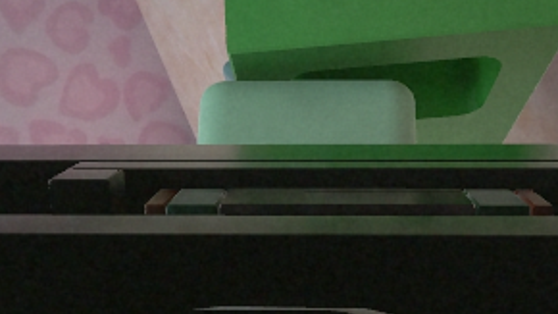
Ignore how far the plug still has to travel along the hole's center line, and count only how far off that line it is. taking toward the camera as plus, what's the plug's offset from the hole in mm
+5 mm
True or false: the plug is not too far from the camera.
True
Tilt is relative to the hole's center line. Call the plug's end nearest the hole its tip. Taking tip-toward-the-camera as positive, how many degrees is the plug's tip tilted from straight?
-7 degrees
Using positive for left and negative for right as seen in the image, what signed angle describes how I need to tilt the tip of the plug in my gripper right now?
4°
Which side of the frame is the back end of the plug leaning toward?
Left
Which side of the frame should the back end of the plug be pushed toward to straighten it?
Right
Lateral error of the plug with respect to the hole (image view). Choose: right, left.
Left
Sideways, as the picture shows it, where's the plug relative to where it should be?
Too far left
